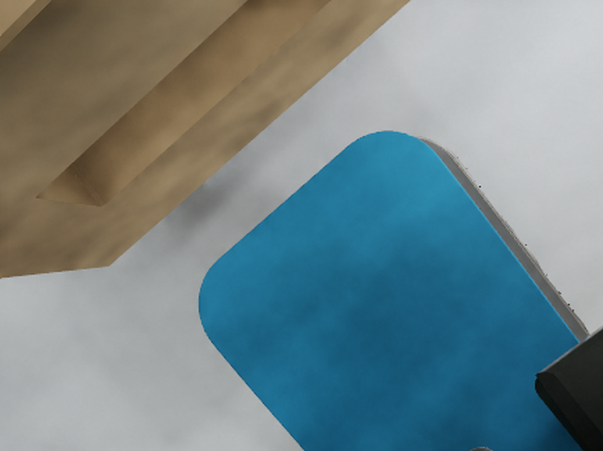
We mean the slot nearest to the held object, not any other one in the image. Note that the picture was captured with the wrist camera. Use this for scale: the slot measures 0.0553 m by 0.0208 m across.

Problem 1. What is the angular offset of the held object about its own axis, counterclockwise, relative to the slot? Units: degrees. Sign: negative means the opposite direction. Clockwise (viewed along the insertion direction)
1
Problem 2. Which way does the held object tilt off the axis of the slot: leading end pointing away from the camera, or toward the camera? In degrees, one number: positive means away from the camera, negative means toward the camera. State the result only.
1
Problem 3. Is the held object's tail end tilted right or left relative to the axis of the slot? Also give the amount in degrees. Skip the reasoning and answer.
0°
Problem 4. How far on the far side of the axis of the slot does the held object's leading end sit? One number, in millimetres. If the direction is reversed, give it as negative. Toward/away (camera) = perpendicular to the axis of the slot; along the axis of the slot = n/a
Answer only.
7
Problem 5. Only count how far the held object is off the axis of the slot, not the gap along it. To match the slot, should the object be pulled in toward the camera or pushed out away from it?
Pulled in
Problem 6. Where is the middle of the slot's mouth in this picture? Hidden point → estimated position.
[187, 96]
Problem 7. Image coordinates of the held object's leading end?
[295, 201]
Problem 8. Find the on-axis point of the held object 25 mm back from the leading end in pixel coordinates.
[386, 316]
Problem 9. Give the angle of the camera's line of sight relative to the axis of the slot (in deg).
68°
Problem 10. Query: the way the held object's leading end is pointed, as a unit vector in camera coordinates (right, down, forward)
[-0.62, -0.78, -0.03]
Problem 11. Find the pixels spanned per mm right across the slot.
6.3
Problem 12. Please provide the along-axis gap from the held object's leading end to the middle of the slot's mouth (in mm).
22 mm
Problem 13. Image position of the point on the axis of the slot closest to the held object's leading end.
[273, 205]
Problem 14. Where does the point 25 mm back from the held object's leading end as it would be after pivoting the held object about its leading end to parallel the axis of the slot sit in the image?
[386, 317]
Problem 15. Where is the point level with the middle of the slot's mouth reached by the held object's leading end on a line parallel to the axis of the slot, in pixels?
[214, 98]
